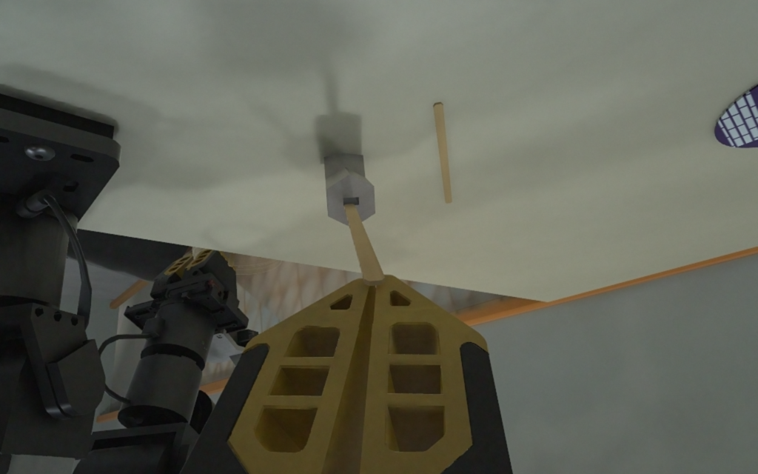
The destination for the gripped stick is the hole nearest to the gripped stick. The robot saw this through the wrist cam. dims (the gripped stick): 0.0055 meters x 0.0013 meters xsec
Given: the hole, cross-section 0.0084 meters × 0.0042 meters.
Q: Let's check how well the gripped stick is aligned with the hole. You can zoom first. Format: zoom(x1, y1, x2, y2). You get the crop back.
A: zoom(300, 140, 400, 240)
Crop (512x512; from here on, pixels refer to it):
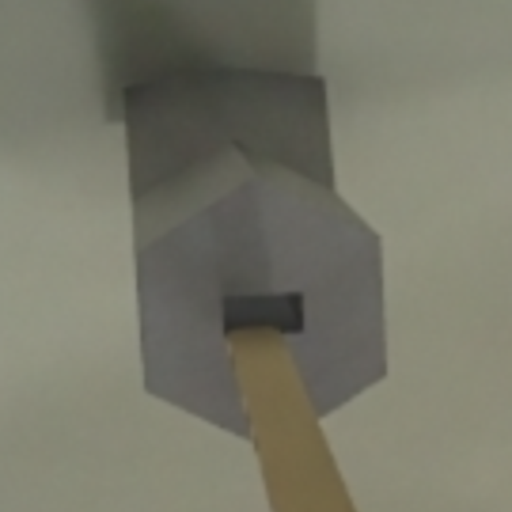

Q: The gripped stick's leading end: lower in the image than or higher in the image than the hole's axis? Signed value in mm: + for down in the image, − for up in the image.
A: 2

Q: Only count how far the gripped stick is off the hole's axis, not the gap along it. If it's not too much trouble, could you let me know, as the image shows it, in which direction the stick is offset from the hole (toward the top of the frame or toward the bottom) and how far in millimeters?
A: Toward the bottom of the frame, 2 mm

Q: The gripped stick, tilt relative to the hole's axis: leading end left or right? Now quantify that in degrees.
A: 0.4° right

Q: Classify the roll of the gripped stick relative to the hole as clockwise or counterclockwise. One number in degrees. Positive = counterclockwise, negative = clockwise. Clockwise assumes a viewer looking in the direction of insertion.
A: 0.4
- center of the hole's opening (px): (263, 314)
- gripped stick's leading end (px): (252, 334)
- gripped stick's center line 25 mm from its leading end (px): (265, 372)
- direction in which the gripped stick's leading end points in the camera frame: [-0.11, -0.21, 0.97]
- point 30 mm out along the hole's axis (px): (282, 358)
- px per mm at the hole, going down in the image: 9.5
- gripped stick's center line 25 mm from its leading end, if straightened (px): (267, 371)
